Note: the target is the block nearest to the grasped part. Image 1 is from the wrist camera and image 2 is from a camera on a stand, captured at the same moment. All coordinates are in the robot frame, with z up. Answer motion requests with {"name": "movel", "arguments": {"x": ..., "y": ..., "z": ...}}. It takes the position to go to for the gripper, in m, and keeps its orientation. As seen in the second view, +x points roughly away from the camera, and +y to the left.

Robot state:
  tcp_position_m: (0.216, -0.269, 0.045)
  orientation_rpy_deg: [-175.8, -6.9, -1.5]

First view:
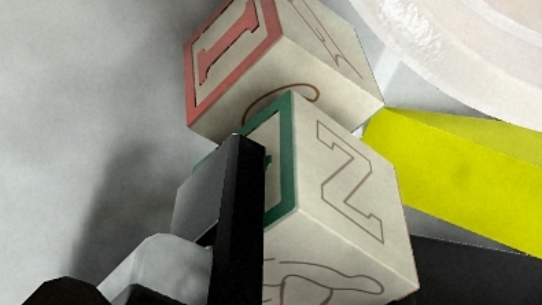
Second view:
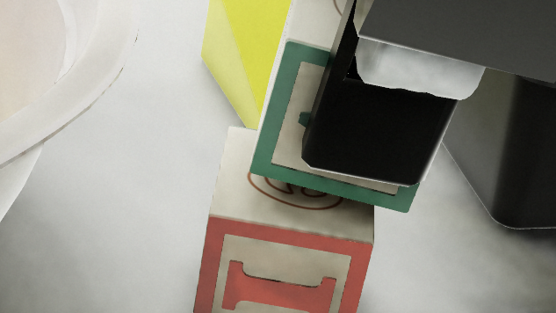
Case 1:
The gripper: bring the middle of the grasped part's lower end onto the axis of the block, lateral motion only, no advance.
{"name": "movel", "arguments": {"x": 0.210, "y": -0.263, "z": 0.045}}
